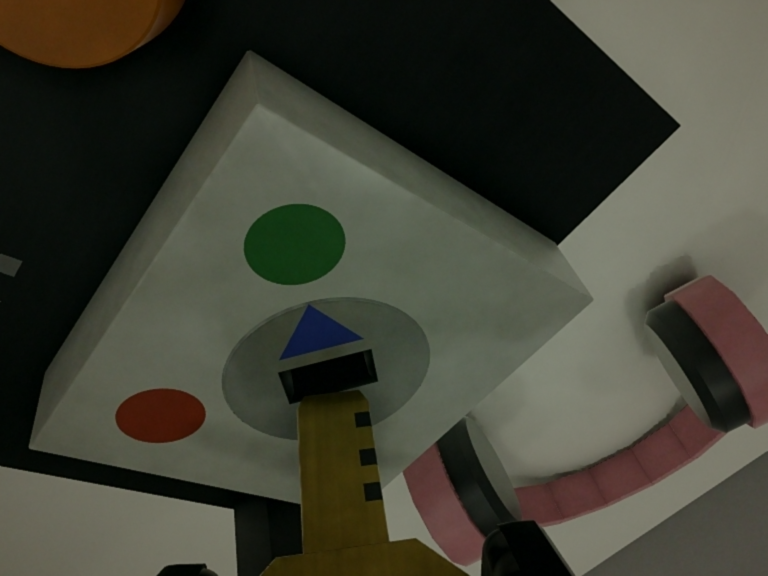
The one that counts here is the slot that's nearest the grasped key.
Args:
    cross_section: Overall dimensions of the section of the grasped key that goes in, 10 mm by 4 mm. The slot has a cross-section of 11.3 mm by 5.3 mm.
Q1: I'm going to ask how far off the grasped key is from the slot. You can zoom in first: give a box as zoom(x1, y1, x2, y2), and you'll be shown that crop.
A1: zoom(140, 226, 490, 576)
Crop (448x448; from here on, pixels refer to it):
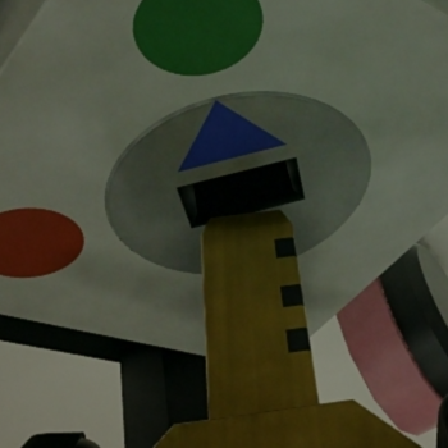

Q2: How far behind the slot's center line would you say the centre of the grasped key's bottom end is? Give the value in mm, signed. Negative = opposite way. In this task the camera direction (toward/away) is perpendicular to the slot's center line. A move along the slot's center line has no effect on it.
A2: 2.6

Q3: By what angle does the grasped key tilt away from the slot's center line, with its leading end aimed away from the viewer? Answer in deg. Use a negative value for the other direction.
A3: 1

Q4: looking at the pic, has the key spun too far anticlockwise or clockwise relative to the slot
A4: clockwise

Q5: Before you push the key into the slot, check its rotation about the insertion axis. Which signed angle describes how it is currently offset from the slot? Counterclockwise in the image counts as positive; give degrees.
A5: -6°

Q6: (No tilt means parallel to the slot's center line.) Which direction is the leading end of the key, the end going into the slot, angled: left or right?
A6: right

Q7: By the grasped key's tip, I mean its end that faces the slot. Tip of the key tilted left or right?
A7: Right

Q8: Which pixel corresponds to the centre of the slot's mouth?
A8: (242, 193)

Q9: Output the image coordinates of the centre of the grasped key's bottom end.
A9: (245, 218)

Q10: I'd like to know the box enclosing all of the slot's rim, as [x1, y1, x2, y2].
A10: [183, 162, 298, 223]

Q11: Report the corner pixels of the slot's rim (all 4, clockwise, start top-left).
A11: (183, 189), (291, 162), (298, 196), (195, 223)

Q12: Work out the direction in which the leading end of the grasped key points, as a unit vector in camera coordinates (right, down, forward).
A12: [-0.14, -0.65, 0.75]

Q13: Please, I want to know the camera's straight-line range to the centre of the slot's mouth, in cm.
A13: 9.3 cm

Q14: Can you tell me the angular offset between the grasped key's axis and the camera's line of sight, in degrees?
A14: 50

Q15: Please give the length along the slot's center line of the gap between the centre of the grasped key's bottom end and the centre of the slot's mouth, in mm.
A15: 1.4

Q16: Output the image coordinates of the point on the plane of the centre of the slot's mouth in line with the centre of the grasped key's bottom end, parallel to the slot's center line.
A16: (243, 208)

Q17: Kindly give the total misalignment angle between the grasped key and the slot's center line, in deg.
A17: 5
